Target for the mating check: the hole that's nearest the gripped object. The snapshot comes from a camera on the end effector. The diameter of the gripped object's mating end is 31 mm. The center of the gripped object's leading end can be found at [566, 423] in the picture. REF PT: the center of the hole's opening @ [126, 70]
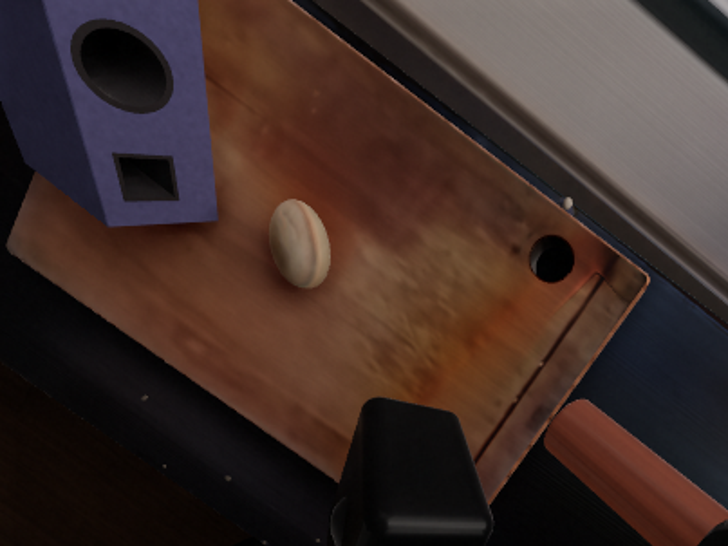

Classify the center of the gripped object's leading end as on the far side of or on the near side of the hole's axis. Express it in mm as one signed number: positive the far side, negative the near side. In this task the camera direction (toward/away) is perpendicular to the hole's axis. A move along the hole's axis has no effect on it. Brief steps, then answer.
Leading end at [566, 423], hole at [126, 70]
Gap along the axis ≈ 280.9 mm
Pushed straight in, it lands at [78, 30]
Its miss has a component of 62.5 px to the near side
Scale that way ≈ 3.36 px/mm
Offset = 62.5 / 3.36 = 18.6 mm
So: -18.6
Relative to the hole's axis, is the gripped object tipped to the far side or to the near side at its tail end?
Near side
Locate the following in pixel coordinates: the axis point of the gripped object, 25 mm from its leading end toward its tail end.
[603, 455]
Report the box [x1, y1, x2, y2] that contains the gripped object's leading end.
[542, 397, 588, 448]
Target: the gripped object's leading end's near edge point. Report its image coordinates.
[555, 414]
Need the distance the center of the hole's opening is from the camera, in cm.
34.3 cm
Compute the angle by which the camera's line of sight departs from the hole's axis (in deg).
36
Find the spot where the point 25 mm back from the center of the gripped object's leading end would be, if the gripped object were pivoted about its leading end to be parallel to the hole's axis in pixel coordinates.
[605, 455]
